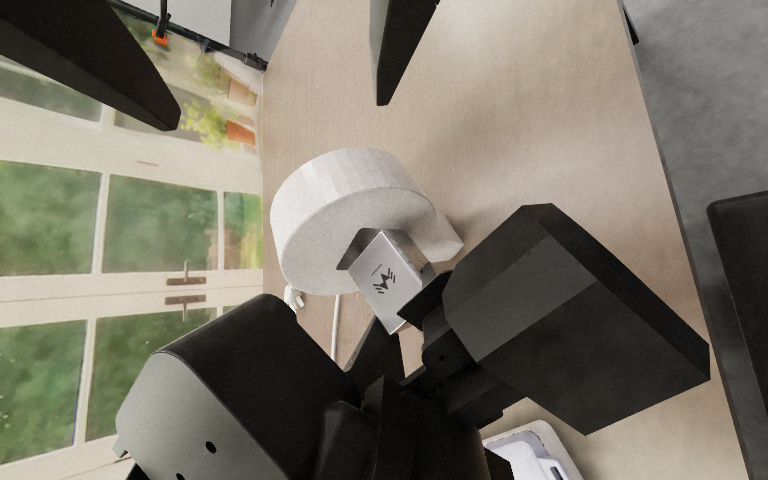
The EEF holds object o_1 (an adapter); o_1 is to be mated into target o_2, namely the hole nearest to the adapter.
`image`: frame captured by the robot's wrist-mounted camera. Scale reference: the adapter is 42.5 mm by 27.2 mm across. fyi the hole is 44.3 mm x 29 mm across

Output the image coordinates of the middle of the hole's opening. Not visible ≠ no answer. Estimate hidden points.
(364, 250)

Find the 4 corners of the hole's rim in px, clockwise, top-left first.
(360, 227), (396, 230), (368, 269), (334, 270)

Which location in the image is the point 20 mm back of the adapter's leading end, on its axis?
(392, 272)

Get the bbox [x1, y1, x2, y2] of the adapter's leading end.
[345, 227, 405, 271]

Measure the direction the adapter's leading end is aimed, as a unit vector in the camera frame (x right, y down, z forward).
[-0.55, -0.74, 0.39]

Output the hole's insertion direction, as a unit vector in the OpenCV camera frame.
[-0.37, -0.74, 0.56]

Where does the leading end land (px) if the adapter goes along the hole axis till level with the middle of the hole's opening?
(373, 244)

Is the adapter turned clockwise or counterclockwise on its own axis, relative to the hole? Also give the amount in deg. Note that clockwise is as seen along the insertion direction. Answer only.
Clockwise, 12°

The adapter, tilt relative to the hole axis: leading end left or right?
Left

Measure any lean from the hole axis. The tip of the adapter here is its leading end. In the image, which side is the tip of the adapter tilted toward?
Left

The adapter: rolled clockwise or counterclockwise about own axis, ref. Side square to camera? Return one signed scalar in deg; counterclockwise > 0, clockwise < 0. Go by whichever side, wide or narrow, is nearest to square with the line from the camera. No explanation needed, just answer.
30

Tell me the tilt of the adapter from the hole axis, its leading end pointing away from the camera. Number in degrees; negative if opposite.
-10

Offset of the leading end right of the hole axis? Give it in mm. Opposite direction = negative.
7.1

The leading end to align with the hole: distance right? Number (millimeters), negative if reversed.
-7.1
